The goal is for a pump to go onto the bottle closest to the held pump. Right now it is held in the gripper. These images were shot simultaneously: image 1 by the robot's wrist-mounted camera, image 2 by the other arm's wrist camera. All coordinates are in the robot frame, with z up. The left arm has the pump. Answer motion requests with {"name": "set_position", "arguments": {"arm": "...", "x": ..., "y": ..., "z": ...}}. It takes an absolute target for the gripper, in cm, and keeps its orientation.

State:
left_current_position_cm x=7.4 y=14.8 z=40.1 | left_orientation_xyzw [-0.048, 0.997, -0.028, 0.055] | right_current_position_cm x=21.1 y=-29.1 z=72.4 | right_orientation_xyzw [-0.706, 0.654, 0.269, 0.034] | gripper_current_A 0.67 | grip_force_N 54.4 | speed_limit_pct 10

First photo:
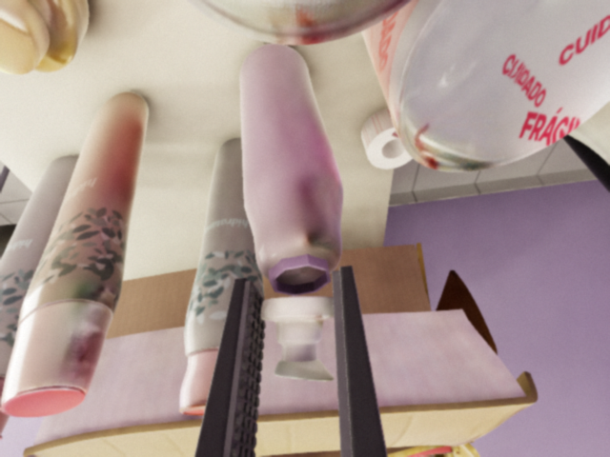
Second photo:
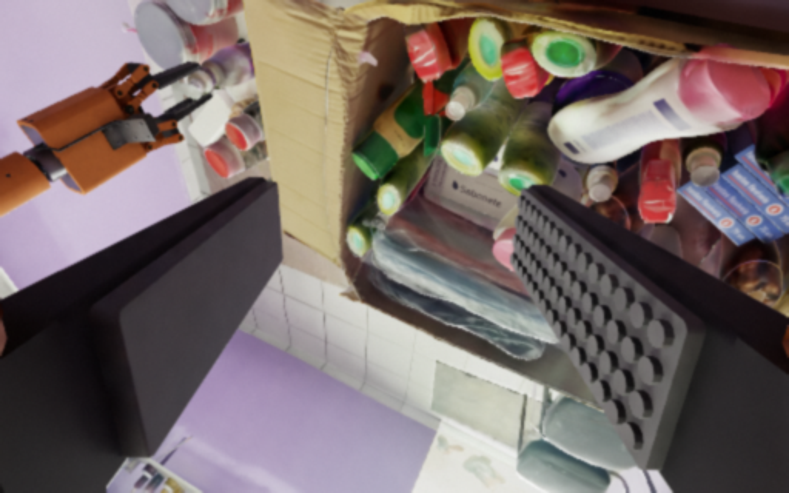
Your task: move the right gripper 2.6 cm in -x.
{"name": "set_position", "arguments": {"arm": "right", "x": 18.5, "y": -29.1, "z": 72.4}}
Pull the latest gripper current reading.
0.67 A
